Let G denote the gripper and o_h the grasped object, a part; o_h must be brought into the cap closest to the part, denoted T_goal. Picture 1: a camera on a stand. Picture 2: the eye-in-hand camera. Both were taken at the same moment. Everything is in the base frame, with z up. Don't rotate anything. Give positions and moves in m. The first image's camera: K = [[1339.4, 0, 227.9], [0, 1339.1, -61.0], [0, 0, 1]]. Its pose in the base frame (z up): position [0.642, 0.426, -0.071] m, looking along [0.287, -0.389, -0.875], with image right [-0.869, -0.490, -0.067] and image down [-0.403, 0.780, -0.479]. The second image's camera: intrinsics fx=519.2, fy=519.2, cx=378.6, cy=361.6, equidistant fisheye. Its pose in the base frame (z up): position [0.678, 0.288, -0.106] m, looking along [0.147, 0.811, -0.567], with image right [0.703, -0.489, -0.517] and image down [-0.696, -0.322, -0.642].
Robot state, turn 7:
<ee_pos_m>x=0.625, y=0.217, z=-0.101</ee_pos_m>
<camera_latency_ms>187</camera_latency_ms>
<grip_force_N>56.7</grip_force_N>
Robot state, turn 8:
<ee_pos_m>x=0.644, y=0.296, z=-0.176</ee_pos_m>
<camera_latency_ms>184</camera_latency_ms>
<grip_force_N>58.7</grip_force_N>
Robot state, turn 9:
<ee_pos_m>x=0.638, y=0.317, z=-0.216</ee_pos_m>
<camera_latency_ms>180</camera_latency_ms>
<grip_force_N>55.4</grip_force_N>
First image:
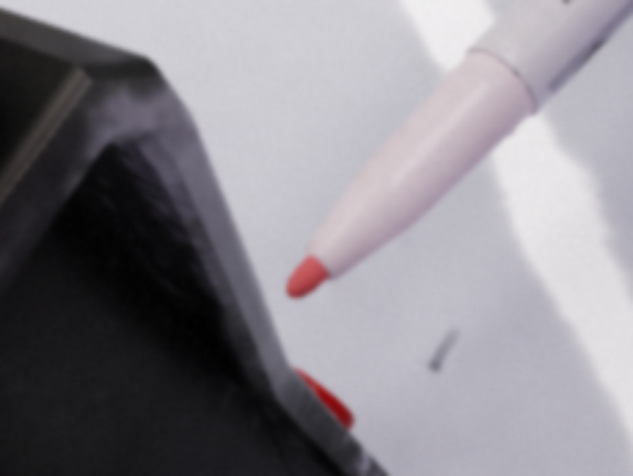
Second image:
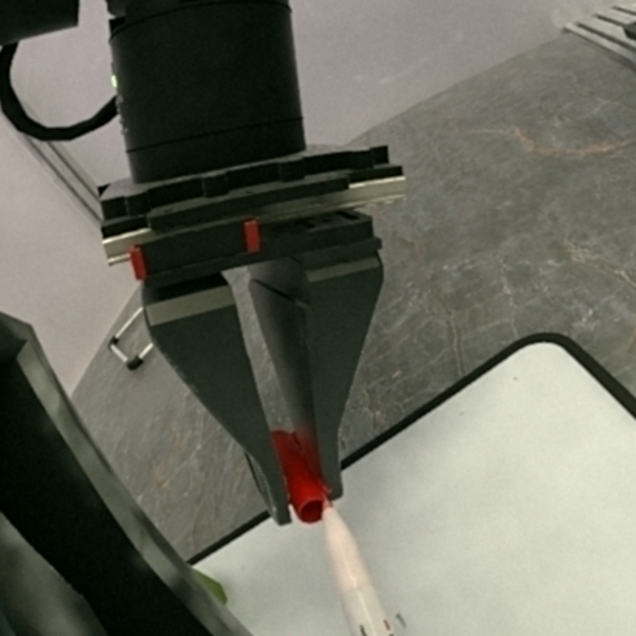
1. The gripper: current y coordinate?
0.317

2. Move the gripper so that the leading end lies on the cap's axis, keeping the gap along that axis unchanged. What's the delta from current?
x=-0.006, y=0.001, z=-0.005

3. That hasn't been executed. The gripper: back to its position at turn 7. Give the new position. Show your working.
Now at x=0.638, y=0.317, z=-0.216
Move by x=-0.013, y=-0.100, z=0.115
x: 0.638 - 0.013 = 0.625
y: 0.317 - 0.100 = 0.217
z: -0.216 + 0.115 = -0.101
Answer: x=0.625, y=0.217, z=-0.101

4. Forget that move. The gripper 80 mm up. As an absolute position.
x=0.638, y=0.317, z=-0.136
